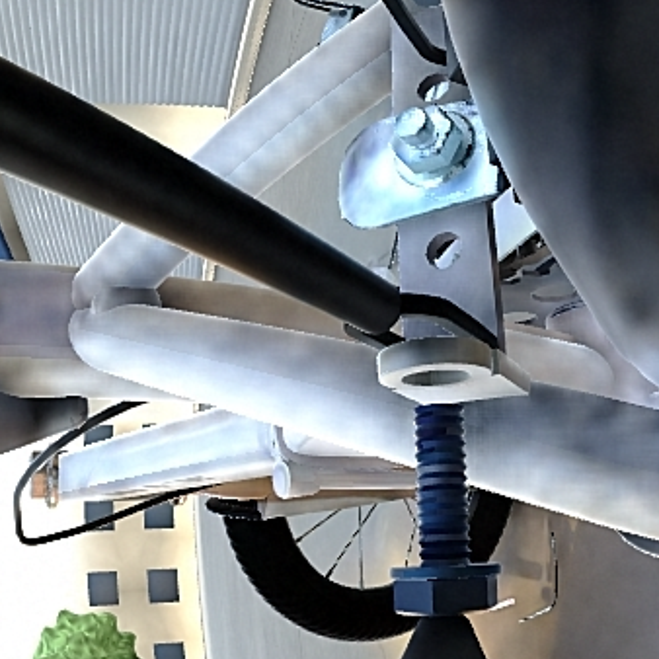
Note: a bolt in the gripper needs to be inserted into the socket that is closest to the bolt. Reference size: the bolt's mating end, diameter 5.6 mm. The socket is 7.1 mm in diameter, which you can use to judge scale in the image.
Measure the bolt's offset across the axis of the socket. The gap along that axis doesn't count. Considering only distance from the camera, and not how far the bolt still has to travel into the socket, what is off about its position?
It is too far from the camera
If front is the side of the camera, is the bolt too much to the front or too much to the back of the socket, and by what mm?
Too much to the back, 3.2 mm.
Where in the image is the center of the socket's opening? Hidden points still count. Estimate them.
(435, 378)
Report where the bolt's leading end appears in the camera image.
(438, 409)
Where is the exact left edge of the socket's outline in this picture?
(401, 379)
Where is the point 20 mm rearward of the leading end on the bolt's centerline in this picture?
(446, 593)
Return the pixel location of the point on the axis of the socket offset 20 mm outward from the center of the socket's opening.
(446, 569)
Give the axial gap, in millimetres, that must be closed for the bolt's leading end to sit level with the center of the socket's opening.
2.7 mm
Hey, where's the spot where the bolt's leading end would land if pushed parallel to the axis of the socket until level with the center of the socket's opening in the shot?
(437, 385)
